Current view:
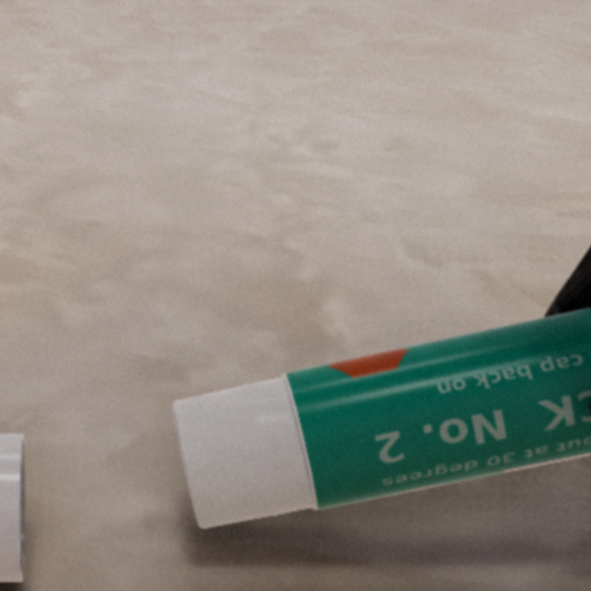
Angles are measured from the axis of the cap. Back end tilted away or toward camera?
toward
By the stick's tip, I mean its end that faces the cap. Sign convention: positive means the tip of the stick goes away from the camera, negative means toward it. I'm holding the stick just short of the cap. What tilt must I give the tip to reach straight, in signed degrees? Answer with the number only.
-8
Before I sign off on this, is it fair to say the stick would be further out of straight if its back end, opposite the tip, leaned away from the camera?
No
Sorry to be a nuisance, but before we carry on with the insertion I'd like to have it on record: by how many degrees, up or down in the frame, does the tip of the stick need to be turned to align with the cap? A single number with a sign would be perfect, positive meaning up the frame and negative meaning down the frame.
+12°
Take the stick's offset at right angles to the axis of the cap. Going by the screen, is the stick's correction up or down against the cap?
The correction is down on the screen.
